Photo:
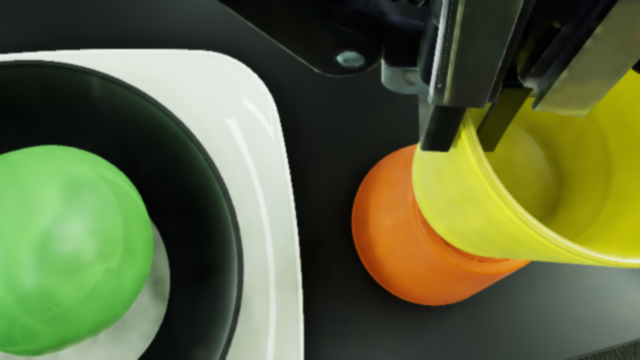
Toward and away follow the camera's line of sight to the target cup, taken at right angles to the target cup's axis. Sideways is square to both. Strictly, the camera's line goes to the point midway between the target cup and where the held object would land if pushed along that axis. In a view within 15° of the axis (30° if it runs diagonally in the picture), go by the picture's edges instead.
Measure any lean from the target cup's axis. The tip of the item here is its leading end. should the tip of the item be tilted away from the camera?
yes

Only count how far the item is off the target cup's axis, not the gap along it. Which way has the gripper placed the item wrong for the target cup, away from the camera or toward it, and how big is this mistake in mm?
Toward the camera, 1.0 mm.

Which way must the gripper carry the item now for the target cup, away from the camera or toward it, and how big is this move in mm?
Away from the camera, 1.0 mm.

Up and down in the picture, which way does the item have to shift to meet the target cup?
Down

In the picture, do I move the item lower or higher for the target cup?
Move it lower in the picture.

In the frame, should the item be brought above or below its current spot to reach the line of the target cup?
Below
